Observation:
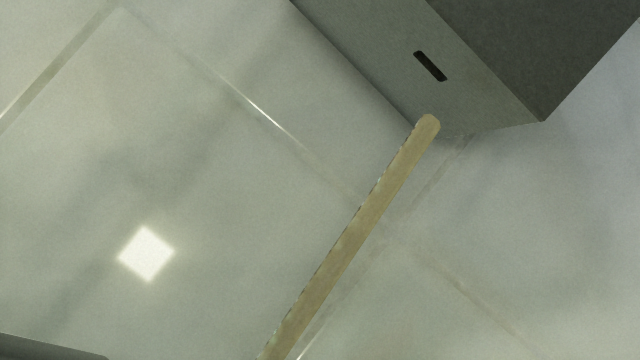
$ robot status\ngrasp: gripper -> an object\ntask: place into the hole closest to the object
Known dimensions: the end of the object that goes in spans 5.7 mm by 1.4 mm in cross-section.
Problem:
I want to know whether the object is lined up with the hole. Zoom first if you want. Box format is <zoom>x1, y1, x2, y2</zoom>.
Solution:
<zoom>340, 0, 560, 220</zoom>
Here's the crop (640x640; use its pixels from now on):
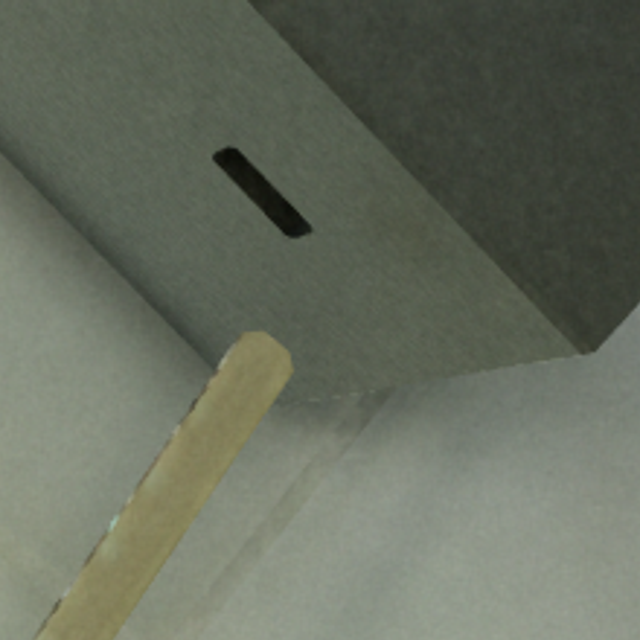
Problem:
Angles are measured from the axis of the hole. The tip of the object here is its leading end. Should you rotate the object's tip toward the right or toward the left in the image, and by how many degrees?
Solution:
Toward the right, 8°
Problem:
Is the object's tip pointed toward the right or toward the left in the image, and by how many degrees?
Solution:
Toward the left, 8°
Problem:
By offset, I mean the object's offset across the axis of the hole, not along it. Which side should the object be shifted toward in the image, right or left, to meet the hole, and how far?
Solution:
Left, 9.4 mm
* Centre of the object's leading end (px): [273, 342]
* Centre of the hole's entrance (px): [261, 193]
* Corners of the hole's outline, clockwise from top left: [209, 156], [231, 142], [316, 230], [291, 241]
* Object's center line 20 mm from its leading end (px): [141, 535]
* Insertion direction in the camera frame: [0.69, -0.72, 0.12]
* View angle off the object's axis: 72°
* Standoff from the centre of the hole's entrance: 9.1 mm
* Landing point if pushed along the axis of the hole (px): [345, 265]
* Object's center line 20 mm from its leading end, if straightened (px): [112, 513]
